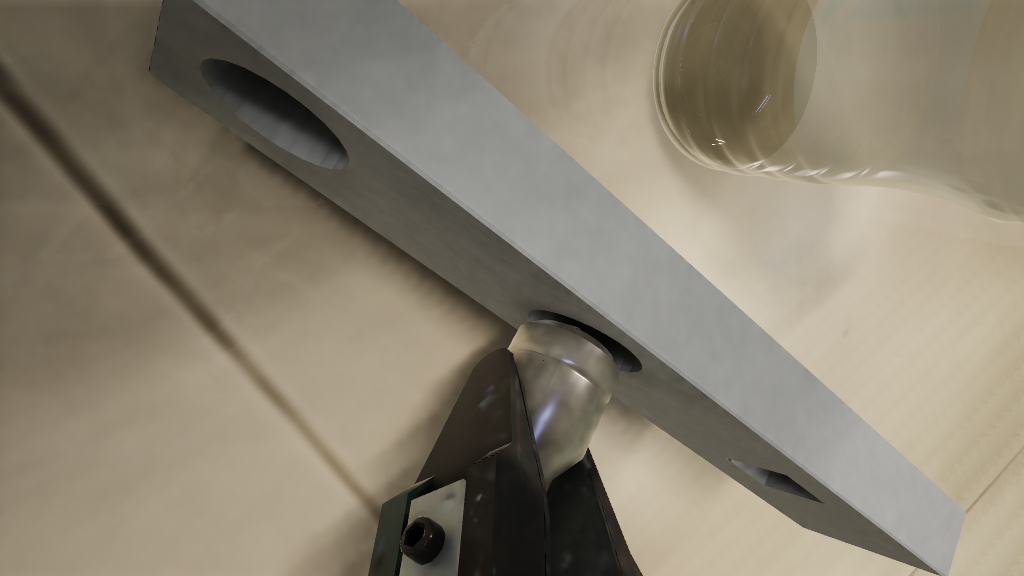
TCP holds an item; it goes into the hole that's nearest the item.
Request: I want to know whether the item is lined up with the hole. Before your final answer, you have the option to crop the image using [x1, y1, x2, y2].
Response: [460, 230, 690, 460]
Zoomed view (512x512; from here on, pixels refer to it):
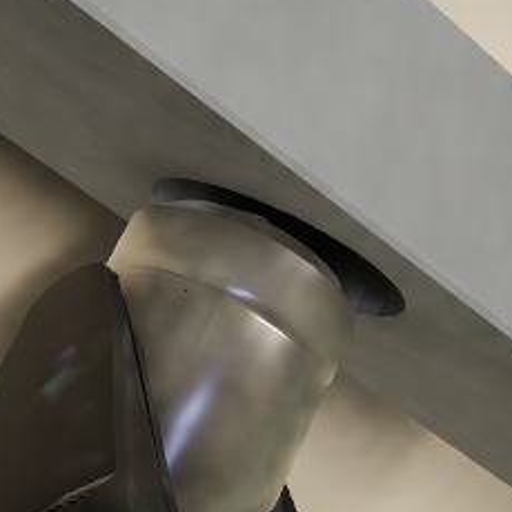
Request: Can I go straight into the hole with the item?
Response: Not yet. Swing the item's rear end 9° further from the camera, pivoting on its leading end. Move the item 1.6 mm to the right. Then guide it straight in.
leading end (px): (249, 258)
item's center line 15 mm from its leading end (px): (173, 410)
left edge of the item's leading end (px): (144, 205)
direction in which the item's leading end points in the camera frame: [0.45, -0.79, 0.41]
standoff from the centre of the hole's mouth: 1.7 mm
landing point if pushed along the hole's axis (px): (257, 241)
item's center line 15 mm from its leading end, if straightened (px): (172, 415)
